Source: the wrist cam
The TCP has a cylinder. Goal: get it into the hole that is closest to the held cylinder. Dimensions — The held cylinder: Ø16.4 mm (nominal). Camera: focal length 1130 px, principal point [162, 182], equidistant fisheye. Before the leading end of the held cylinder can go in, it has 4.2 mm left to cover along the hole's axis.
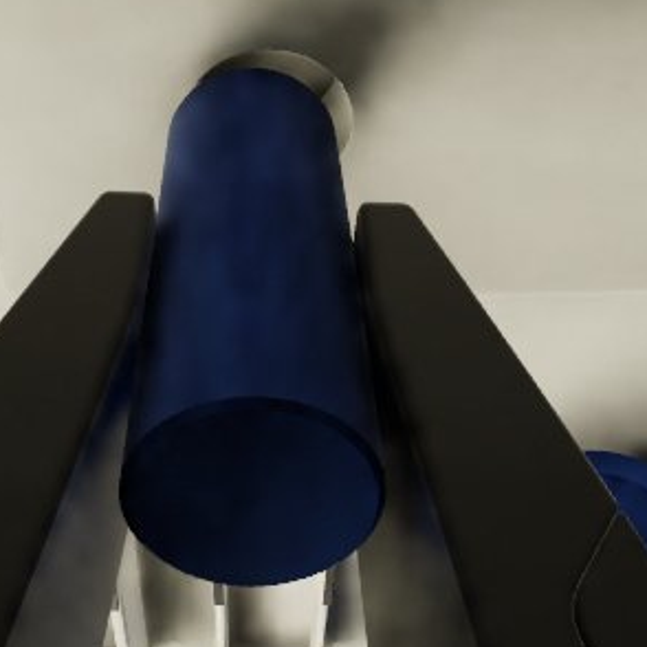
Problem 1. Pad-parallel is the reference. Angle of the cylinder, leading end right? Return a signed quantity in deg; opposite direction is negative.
-1
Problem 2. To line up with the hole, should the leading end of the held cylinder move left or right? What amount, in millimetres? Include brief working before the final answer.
Leading end at [251, 143], hole at [268, 123]
Gap along the axis ≈ 4.2 mm
Pushed straight in, it lands at [251, 120]
Its miss has a component of 16.4 px left
Scale that way ≈ 9.95 px/mm
Offset = 16.4 / 9.95 = 1.6 mm
Final answer: right, 1.6 mm
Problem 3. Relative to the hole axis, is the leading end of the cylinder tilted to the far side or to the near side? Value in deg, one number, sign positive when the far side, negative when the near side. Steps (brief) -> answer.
Leading end at [251, 143]
30 mm back along its center line: [252, 324]
If it were straight, that would be at [251, 366]
The difference has a component of 39.3 px to the near side
At about 9.37 px/mm, that's 39.3 / 9.37 = 4.2 mm
Its rear end leans asin(4.2 / 30) = 8° that way, so its leading end points to the far side
Final answer: 8
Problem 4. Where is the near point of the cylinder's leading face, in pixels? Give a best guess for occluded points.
[250, 65]
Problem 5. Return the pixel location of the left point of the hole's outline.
[184, 124]
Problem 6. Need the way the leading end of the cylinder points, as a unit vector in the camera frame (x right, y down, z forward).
[0.07, -0.48, 0.88]
